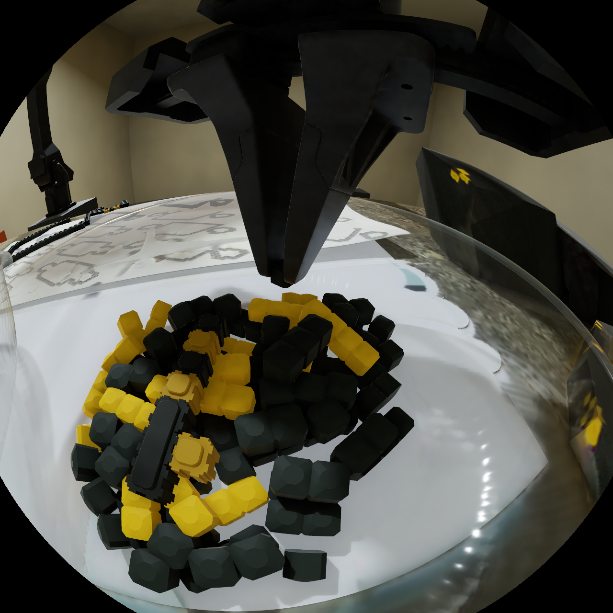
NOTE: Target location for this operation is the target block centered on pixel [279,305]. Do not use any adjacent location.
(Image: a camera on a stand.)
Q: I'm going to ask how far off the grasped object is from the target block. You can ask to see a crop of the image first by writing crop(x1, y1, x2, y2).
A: crop(220, 230, 350, 360)
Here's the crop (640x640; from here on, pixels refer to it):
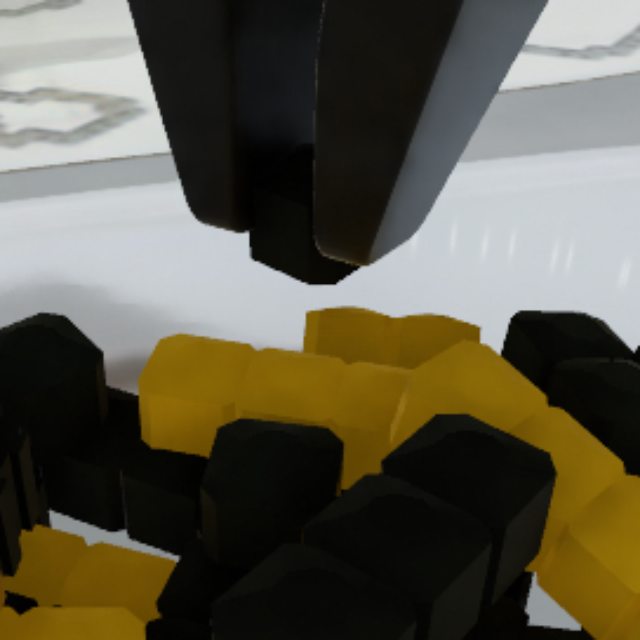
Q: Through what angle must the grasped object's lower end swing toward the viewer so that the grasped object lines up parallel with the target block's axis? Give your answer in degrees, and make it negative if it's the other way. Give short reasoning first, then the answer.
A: Lower end at [317, 248]
10 mm back along its center line: [316, 129]
If it were straight, that would be at [323, 129]
The difference has a component of 0.5 px away from the viewer
At about 6.11 px/mm, that's 0.5 / 6.11 = 0.1 mm
Its back end leans asin(0.1 / 10) = 1° that way, so its lower end points toward the viewer
Final answer: -1
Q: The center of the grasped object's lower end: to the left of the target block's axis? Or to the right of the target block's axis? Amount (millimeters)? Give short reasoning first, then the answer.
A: Lower end at [317, 248], target block at [291, 371]
Gap along the axis ≈ 3.5 mm
Pushed straight on, it lands at [315, 287]
Its miss has a component of 21.0 px to the right
Scale that way ≈ 13.6 px/mm
Offset = 21.0 / 13.6 = 1.5 mm
Final answer: 1.5 mm right
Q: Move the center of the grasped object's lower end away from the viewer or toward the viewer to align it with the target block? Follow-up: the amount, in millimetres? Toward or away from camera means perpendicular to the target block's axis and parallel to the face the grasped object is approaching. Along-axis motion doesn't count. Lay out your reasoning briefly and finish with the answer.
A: Lower end at [317, 248], target block at [291, 371]
Gap along the axis ≈ 3.5 mm
Pushed straight on, it lands at [315, 287]
Its miss has a component of 84.7 px away from the viewer
Scale that way ≈ 7.91 px/mm
Offset = 84.7 / 7.91 = 10.7 mm
Final answer: 10.7 mm toward
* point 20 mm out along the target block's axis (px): [300, 109]
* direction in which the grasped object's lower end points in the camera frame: [-0.04, 0.79, 0.61]
